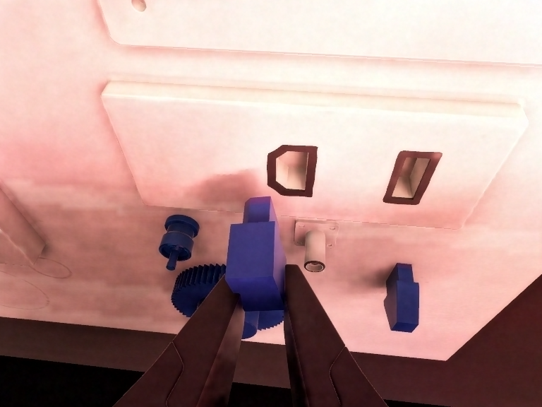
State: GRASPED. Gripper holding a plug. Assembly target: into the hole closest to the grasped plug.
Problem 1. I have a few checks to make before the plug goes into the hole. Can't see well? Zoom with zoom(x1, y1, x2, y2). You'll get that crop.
zoom(130, 100, 390, 360)
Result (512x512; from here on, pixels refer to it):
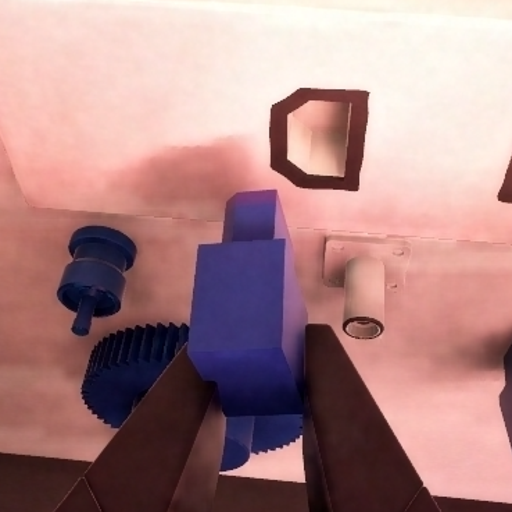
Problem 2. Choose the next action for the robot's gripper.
Tilt the plug's rear end 4° left, pivoting on its leading end. Move the plug 7 mm right and 3 mm to the near side. Then slide it straight in.
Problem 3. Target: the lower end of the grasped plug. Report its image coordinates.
(260, 224)
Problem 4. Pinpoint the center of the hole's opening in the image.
(317, 142)
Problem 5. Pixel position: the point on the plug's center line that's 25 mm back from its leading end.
(251, 375)
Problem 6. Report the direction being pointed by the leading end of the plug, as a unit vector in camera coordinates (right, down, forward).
[0.03, -0.80, 0.60]
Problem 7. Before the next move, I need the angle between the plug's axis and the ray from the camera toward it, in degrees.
54°
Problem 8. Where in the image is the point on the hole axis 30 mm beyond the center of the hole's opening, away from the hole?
(302, 299)
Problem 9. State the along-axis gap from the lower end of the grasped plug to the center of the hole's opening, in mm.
15 mm
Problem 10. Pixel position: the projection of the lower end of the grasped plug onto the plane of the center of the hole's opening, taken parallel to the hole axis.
(271, 150)
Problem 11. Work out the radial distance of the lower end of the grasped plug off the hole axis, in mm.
8 mm
